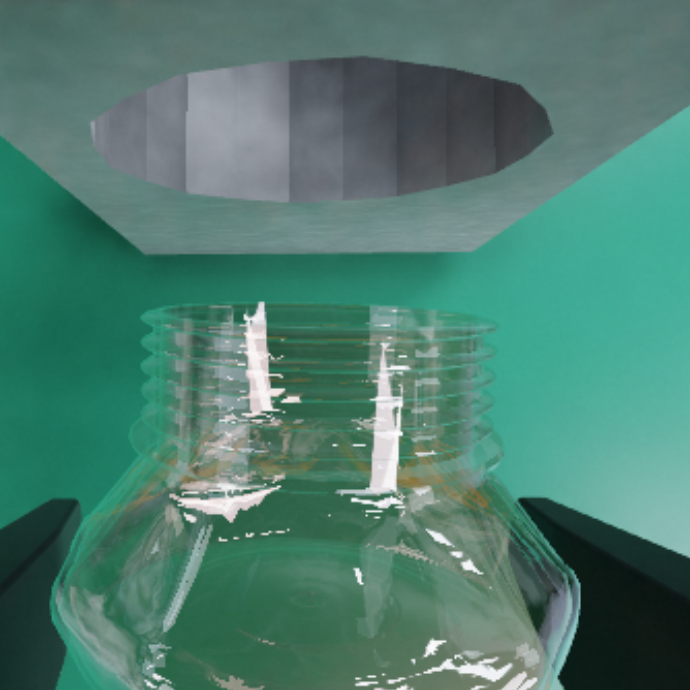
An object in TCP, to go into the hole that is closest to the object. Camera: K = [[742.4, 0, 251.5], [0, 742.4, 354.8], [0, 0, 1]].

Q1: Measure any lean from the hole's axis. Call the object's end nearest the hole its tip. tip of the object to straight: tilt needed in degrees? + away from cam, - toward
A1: +8.9°

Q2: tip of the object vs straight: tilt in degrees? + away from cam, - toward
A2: -8.9°

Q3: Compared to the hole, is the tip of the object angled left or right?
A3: Right.

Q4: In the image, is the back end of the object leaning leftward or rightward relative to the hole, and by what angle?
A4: Leftward, 1.8°

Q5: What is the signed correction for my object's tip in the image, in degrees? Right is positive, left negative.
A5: -1.8°
